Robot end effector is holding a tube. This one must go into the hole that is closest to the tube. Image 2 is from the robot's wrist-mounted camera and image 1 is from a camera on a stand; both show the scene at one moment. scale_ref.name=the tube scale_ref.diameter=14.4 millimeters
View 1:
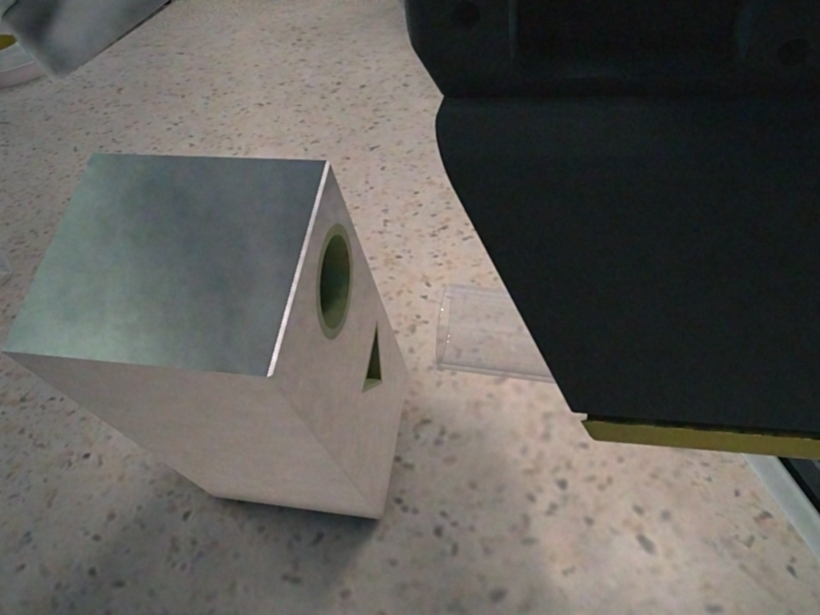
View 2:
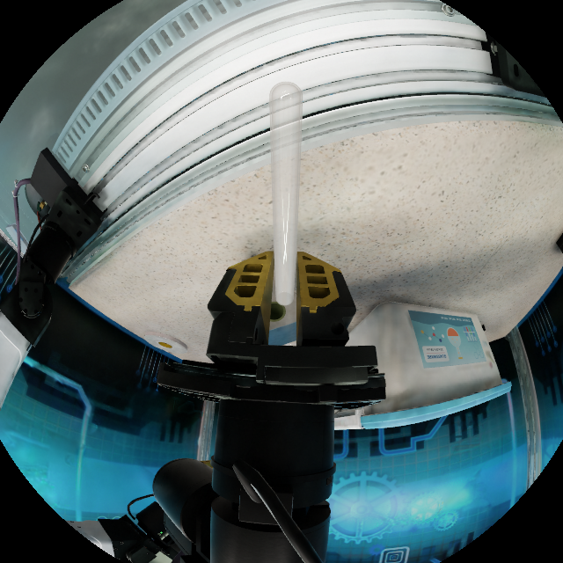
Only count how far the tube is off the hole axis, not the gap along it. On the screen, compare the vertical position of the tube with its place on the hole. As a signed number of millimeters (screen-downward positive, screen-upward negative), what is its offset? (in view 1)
+6.3 mm
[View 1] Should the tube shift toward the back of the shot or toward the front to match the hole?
Toward the back
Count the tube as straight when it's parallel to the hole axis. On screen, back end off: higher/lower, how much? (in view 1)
Lower, 2°
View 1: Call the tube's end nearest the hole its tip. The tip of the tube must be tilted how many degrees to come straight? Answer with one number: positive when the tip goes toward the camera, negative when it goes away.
-2°
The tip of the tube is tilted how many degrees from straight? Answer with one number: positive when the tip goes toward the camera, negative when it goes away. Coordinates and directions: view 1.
+2°
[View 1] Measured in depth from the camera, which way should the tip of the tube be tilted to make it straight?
Away from the camera
